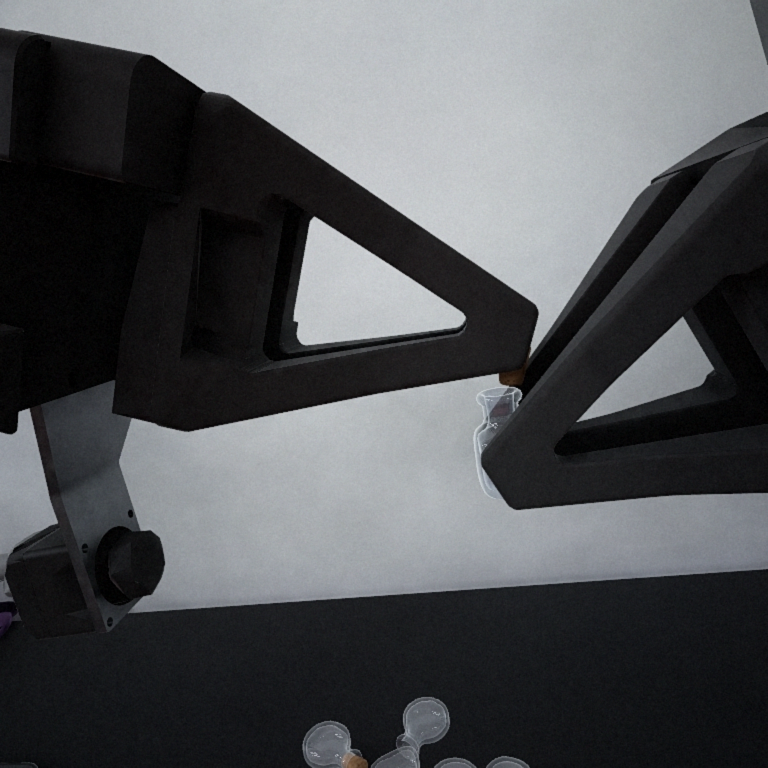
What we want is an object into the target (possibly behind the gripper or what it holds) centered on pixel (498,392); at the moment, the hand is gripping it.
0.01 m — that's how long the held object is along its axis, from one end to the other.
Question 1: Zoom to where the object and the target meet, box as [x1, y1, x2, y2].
[470, 320, 580, 430]
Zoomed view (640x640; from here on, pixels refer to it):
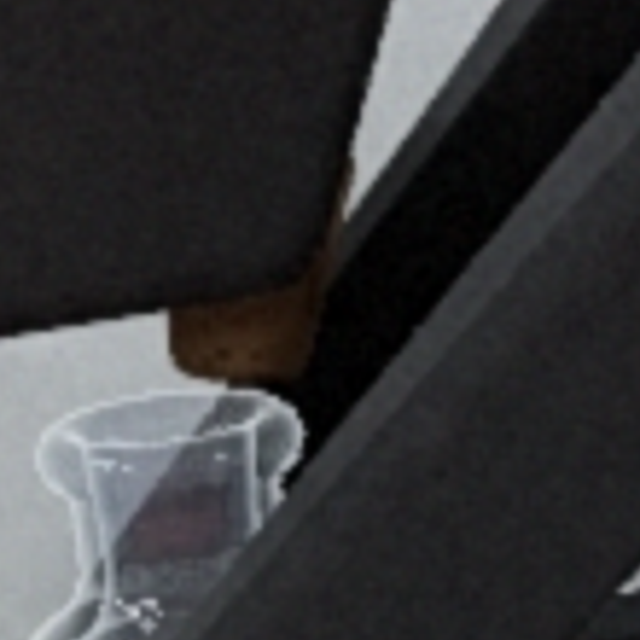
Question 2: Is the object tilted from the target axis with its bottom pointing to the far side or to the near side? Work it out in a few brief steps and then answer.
If it were straight, the object would be seen about 77° from end-on
It's seen about 89° from end-on
Its rear end leans 89 - 77 = 12° to the far side, so its bottom points to the near side
So: near side
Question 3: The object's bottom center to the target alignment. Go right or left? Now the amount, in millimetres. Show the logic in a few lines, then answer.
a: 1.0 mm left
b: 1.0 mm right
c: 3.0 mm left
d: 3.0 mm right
Bottom at x=237, y=382, target at x=164, y=420
Gap along the axis ≈ 1.1 mm
Pushed straight in, it lands at x=239, y=409
Its miss has a component of 75.7 px right
Scale that way ≈ 25.63 px/mm
Offset = 75.7 / 25.63 = 3.0 mm
So: c
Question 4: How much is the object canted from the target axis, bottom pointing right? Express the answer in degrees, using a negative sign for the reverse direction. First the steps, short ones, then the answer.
Bottom at x=237, y=382
10 mm back along its center line: x=250, y=130
If it were straight, that would be at x=212, y=134
The difference has a component of 39.7 px right
At about 25.97 px/mm, that's 39.7 / 25.97 = 1.5 mm
Its rear end leans asin(1.5 / 10) = 9° that way, so its bottom points left
So: -9
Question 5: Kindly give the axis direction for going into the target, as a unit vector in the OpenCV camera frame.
[0.14, 0.97, 0.19]
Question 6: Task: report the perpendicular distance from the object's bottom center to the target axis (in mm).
3.0
